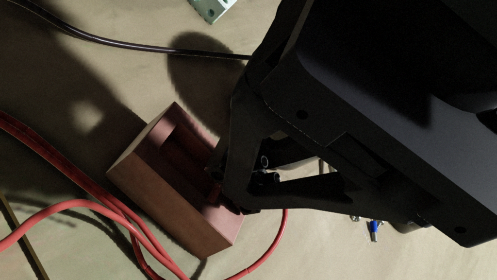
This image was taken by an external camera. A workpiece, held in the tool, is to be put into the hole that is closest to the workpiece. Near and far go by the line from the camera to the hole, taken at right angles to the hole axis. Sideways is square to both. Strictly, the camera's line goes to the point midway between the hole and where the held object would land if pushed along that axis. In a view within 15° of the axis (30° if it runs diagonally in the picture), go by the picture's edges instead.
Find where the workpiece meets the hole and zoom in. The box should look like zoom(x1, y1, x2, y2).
zoom(130, 90, 320, 280)
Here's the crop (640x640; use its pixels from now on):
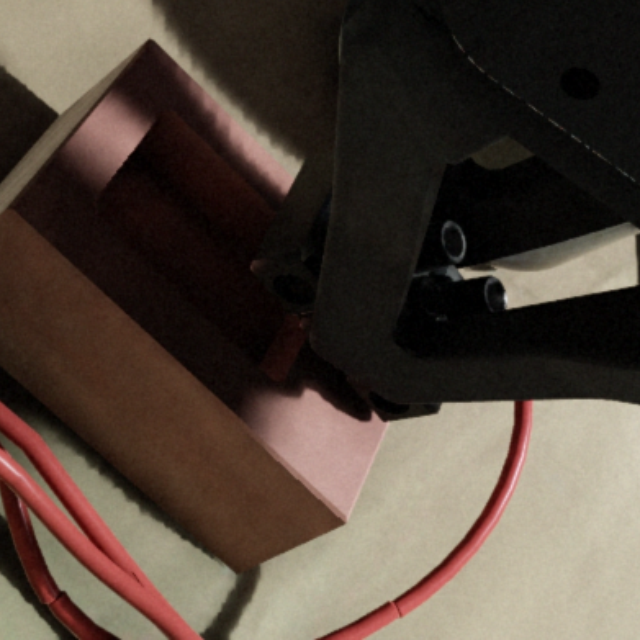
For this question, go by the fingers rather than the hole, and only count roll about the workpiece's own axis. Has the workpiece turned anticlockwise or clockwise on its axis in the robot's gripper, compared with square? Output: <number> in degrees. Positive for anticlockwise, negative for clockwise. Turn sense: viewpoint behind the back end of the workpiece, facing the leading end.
0
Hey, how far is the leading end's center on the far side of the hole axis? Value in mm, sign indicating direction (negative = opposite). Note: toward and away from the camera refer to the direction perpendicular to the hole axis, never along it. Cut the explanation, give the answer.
7.9
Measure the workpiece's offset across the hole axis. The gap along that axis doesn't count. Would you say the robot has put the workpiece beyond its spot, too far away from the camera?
Yes
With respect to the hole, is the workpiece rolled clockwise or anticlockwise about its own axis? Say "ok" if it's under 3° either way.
Anticlockwise
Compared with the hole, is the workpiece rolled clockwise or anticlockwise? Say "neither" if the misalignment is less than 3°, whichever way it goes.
Anticlockwise
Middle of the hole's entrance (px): [222, 242]
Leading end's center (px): [341, 291]
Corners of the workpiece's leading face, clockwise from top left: [302, 154], [427, 310], [381, 428], [242, 269]
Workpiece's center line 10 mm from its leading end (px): [401, 278]
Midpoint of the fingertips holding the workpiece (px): [384, 300]
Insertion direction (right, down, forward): [-0.68, 0.44, 0.59]
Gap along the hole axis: 5.8 mm
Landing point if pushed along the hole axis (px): [313, 308]
